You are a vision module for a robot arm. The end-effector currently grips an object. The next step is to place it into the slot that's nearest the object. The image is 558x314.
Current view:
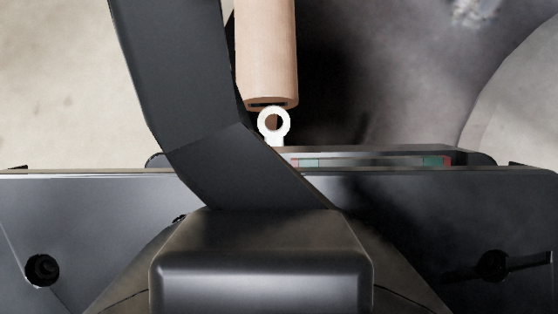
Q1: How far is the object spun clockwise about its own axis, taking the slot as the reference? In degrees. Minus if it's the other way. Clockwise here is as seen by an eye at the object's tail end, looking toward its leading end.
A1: 2
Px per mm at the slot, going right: 2.5
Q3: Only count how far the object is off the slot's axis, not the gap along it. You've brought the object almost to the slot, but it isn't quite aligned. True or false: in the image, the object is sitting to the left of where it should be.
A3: False
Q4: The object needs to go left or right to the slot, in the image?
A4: Left
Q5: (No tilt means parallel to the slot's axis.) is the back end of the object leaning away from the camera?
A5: yes
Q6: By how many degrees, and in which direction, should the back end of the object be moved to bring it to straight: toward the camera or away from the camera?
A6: 21°, toward the camera
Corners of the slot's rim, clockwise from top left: (250, 103), (284, 102), (284, 105), (251, 107)
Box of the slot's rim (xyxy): [250, 102, 284, 107]
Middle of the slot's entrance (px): (267, 104)
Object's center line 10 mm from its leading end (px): (274, 132)
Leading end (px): (273, 105)
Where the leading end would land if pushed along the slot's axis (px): (273, 95)
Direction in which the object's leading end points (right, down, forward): [-0.02, -0.97, -0.24]
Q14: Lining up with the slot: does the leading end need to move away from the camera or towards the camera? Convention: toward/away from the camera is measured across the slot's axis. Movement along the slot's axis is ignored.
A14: Away
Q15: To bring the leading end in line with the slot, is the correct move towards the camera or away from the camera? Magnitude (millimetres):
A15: 14.1 mm away
